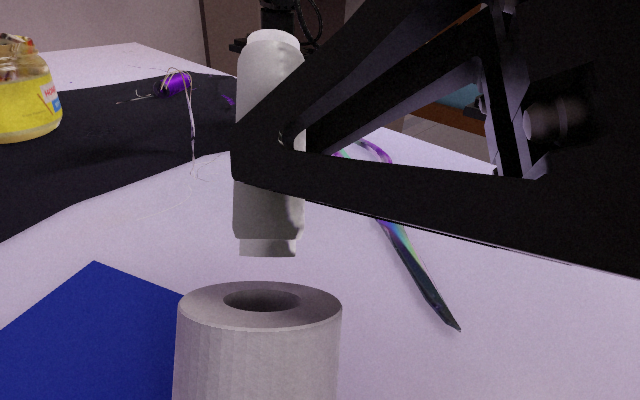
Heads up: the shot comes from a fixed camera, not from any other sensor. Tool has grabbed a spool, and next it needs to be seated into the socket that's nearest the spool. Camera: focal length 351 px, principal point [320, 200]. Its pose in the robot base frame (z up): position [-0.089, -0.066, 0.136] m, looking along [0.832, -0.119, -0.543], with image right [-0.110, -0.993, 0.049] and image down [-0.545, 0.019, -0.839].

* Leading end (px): [267, 256]
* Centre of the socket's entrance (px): [263, 299]
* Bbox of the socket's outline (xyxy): [223, 289, 302, 311]
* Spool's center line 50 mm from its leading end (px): [272, 70]
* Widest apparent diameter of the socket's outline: 79 px
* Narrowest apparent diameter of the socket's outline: 23 px
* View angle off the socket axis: 74°
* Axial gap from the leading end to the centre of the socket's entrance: 11 mm
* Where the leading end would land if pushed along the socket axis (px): [264, 299]
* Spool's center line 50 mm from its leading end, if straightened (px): [279, 62]
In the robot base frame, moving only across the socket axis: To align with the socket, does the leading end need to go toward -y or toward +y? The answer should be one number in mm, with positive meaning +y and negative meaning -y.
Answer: 0
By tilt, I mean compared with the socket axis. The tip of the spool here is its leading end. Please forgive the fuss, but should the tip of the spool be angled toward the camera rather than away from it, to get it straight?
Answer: No
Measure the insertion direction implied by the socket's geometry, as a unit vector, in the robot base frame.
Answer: [-0.54, 0.08, -0.84]
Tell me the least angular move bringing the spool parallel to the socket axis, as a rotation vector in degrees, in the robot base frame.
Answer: [2, -6, -2]
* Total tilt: 7°
